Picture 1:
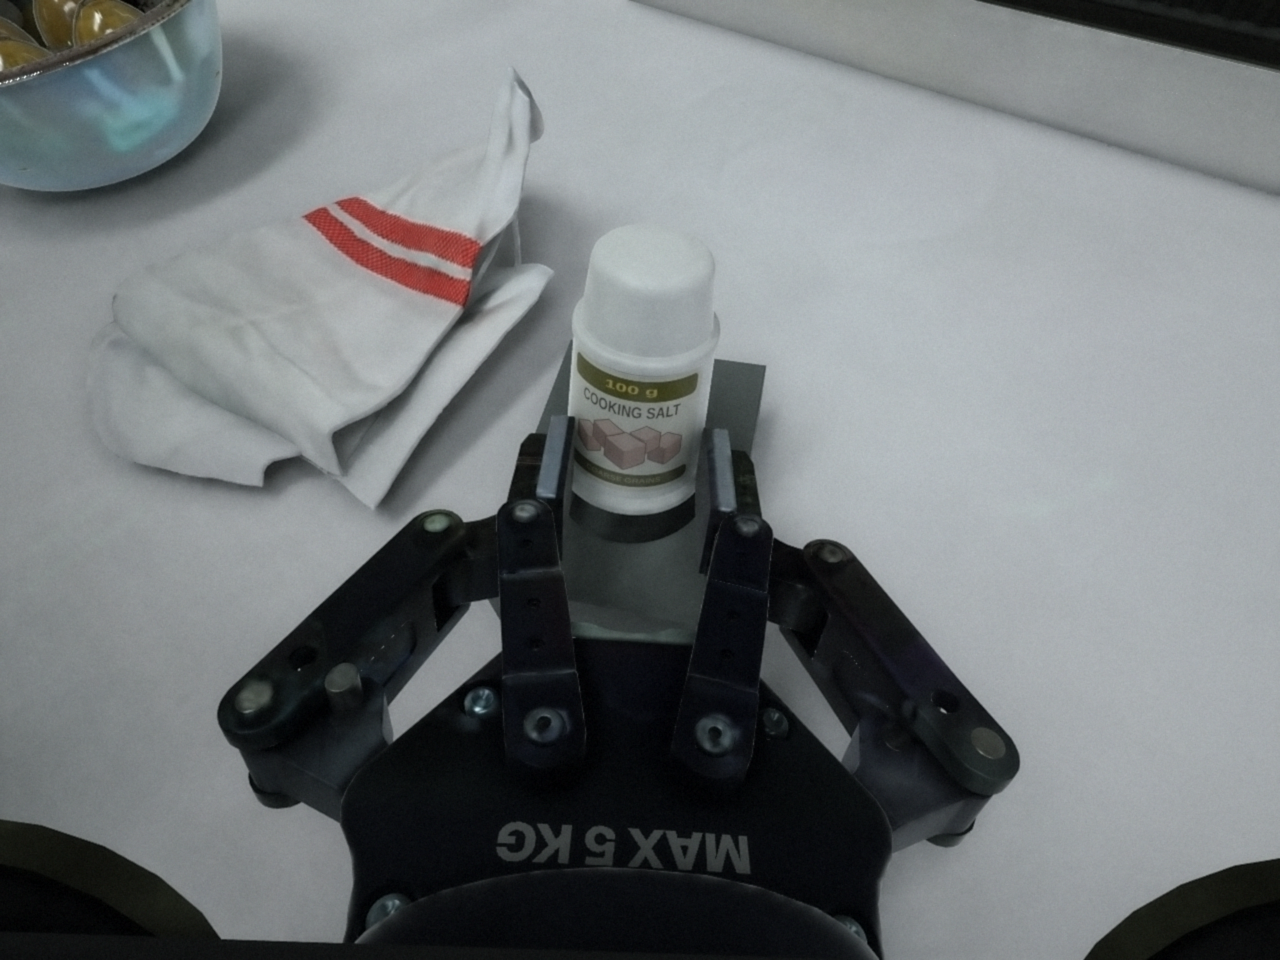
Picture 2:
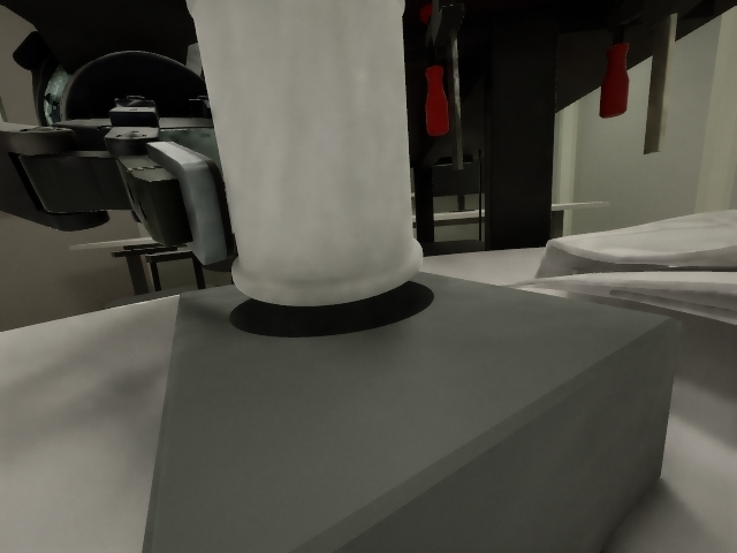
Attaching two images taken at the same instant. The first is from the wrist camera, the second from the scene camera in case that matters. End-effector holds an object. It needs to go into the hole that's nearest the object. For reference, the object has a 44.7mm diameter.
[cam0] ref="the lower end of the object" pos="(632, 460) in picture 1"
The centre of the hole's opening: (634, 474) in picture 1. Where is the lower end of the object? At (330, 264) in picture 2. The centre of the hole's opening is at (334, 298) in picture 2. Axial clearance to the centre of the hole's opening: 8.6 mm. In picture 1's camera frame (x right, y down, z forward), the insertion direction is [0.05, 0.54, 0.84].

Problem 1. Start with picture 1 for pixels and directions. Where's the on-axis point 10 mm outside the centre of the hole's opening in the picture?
(632, 456)
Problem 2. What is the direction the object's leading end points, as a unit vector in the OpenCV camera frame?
[-0.08, 0.68, 0.73]
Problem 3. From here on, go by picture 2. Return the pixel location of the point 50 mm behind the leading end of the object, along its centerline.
(302, 5)
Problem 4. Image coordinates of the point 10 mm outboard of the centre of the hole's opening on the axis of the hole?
(330, 258)
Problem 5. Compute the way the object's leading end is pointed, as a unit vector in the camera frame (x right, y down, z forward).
[0.05, 0.91, 0.41]
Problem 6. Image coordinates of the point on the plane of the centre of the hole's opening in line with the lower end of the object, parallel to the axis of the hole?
(334, 297)
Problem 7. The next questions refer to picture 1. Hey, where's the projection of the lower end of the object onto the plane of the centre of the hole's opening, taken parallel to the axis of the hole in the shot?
(633, 475)
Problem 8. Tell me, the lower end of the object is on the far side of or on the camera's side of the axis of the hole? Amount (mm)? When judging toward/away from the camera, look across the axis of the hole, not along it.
camera's side, 0.4 mm
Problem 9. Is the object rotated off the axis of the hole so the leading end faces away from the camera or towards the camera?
towards
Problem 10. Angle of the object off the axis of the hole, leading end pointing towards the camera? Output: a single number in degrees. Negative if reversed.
+9
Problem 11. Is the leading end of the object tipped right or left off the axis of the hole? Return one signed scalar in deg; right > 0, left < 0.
-9
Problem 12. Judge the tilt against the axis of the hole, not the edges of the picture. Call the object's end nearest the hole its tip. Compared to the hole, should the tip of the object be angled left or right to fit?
Right.
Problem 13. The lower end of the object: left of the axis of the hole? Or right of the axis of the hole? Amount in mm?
left, 0.3 mm
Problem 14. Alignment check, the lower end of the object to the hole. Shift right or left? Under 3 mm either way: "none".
none
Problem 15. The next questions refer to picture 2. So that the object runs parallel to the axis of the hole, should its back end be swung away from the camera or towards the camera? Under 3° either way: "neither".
away
